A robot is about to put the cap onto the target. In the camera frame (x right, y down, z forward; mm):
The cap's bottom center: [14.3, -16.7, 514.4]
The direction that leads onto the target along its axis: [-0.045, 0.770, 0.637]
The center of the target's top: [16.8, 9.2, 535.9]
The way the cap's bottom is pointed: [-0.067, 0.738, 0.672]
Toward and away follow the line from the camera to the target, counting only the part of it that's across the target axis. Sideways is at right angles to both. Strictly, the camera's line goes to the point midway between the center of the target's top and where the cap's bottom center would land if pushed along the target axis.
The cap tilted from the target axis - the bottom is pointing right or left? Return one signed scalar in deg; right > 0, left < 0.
-1
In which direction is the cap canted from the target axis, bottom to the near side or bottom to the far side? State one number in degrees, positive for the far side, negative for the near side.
3
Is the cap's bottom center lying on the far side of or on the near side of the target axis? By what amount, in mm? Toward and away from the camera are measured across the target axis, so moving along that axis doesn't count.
Near side, 0.4 mm
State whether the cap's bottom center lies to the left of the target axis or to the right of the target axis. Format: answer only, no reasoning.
Left
